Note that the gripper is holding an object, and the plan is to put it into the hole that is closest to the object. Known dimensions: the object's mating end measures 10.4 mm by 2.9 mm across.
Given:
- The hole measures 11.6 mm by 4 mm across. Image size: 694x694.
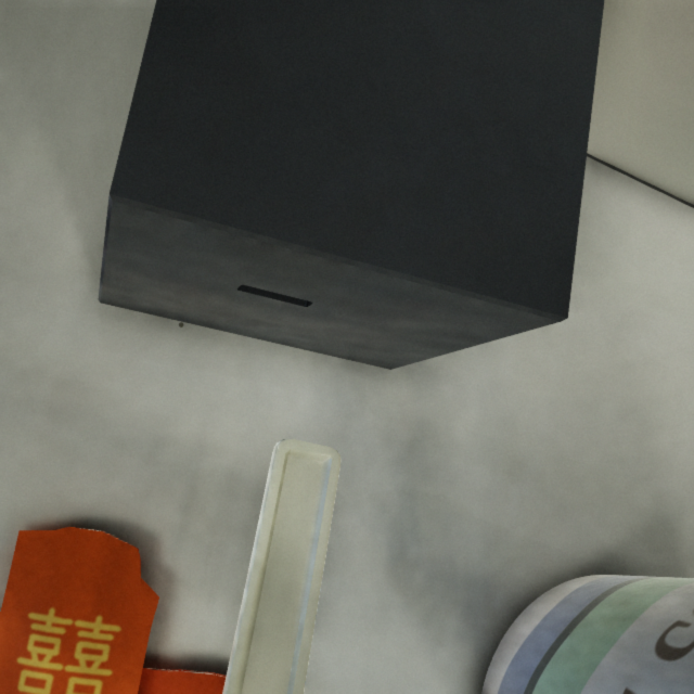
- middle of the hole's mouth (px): [275, 296]
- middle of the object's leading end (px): [309, 443]
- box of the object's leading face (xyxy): [275, 436, 343, 451]
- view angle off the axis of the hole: 76°
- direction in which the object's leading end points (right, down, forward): [0.17, -0.95, 0.25]
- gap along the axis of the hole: 22 mm
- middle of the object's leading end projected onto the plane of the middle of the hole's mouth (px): [335, 297]
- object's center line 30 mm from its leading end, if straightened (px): [270, 665]
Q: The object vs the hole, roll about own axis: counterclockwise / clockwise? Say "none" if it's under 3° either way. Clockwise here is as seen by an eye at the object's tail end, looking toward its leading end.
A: counterclockwise
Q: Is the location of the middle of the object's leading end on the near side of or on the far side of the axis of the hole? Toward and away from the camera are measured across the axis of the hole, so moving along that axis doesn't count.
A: near side
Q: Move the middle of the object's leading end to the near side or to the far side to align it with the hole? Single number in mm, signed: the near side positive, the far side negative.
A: -6
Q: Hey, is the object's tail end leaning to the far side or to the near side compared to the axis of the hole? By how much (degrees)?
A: near side, 3°
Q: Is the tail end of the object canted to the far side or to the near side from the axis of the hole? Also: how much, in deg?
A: near side, 3°
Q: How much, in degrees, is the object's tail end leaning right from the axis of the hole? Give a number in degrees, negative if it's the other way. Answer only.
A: -1
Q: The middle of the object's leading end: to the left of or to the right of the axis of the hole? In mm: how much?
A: right, 9 mm
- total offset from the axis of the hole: 11 mm
